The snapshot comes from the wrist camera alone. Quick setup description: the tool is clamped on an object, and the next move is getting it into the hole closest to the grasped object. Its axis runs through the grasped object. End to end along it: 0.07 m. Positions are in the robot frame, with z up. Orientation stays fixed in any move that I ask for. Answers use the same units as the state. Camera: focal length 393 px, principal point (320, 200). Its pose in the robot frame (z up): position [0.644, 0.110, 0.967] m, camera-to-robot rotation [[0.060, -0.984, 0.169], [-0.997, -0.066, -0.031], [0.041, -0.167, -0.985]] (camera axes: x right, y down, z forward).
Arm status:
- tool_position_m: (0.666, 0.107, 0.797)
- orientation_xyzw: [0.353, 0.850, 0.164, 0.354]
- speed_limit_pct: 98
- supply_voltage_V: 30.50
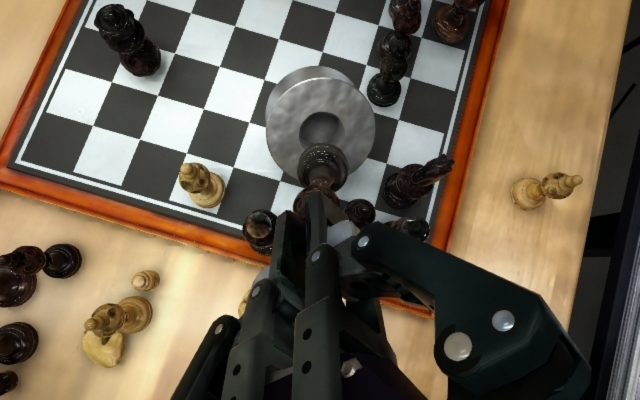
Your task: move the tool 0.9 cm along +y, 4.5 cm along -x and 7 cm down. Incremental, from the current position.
(-0.045, 0.009, -0.070)

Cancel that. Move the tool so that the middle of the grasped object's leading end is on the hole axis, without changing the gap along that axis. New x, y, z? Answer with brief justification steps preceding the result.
Now at (0.666, 0.107, 0.797)
Move by (0.002, -0.006, 0.000)
x: 0.666 + 0.002 = 0.668
y: 0.107 - 0.006 = 0.101
z: 0.797 + 0.000 = 0.797
Final answer: (0.668, 0.101, 0.797)
